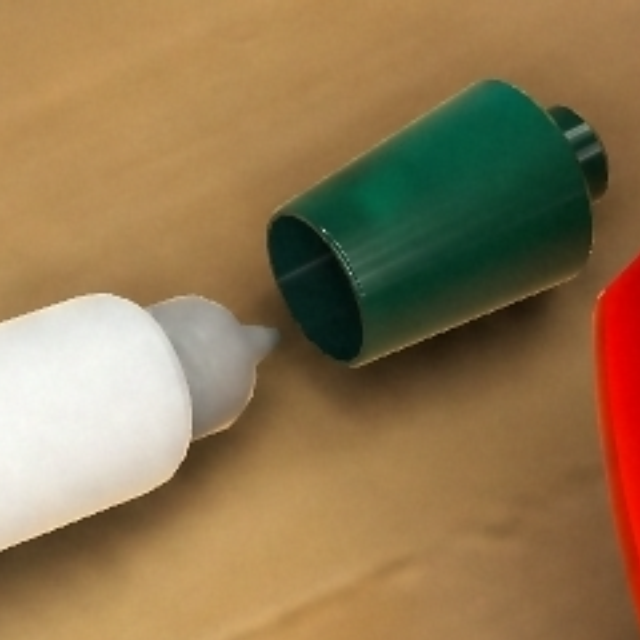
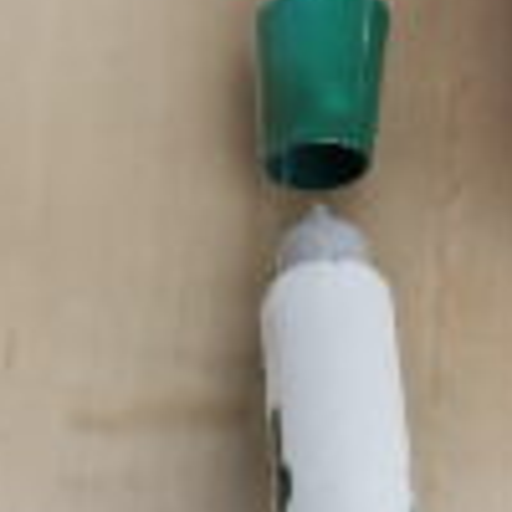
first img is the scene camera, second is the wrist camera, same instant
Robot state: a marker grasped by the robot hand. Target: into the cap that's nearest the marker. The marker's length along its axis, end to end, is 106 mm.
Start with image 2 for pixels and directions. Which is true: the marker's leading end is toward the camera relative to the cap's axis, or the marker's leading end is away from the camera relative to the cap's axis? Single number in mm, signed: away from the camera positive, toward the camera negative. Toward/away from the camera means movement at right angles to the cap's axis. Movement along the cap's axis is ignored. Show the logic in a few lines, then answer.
Image 2: leading end at [317, 205], cap at [316, 166]
Image 1: leading end at [276, 335], cap at [315, 288]
Let g be the gap along the axis, d the offset away from image 2's camera, and s the offset to the right in image 2
s ≈ 0.3 mm
In image 2 it looks 5.1 mm out along the axis: 0.9 g + 0.44 d = 5.1
In image 1 it looks 2.0 mm across the axis (down is positive): 0.74 d + 0.68 s = 2.0
Solving: g = 4.5 mm, d = 2.4 mm
=> +2.4
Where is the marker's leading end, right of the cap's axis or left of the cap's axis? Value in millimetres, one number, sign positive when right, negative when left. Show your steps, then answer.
Leading end at [317, 205], cap at [316, 166]
Gap along the axis ≈ 4.5 mm
Pushed straight in, it lands at [318, 174]
Its miss has a component of 2.3 px right
Scale that way ≈ 7.22 px/mm
Offset = 2.3 / 7.22 = 0.3 mm
=> +0.3
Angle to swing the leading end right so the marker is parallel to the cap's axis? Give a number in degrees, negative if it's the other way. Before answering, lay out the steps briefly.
Leading end at [317, 205]
30 mm back along its center line: [333, 387]
If it were straight, that would be at [311, 409]
The difference has a component of 20.5 px right
At about 7.5 px/mm, that's 20.5 / 7.5 = 2.7 mm
Its rear end leans asin(2.7 / 30) = 5° that way, so its leading end points left
=> +5
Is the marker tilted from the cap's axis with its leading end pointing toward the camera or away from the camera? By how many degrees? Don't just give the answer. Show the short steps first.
If it were straight, the marker would be seen about 65° from end-on
It's seen about 52° from end-on
Its rear end leans 65 - 52 = 13° toward the camera, so its leading end points away from the camera
=> away, 13 degrees
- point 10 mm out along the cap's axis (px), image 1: [217, 339]
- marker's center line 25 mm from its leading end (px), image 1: [37, 422]
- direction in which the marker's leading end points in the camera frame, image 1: [0.86, -0.34, 0.39]
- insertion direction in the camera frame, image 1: [0.87, -0.46, 0.17]
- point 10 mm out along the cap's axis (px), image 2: [314, 234]
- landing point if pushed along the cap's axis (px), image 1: [319, 312]
